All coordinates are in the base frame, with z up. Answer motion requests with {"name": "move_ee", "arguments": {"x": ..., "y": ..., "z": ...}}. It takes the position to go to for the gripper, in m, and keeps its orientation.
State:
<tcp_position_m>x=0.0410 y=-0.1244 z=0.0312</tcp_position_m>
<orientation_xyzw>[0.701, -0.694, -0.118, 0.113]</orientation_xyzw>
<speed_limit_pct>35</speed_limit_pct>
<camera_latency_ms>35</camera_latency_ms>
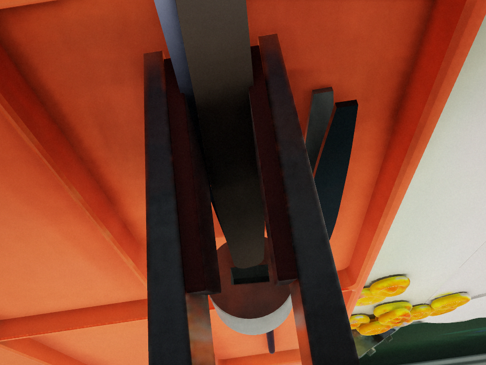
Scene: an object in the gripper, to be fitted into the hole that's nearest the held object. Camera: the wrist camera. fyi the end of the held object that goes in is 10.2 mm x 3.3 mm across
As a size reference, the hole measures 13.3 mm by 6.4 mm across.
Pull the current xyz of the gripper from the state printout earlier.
x=0.0410 y=-0.1244 z=0.0312

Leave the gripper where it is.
{"name": "move_ee", "arguments": {"x": 0.0410, "y": -0.1244, "z": 0.0312}}
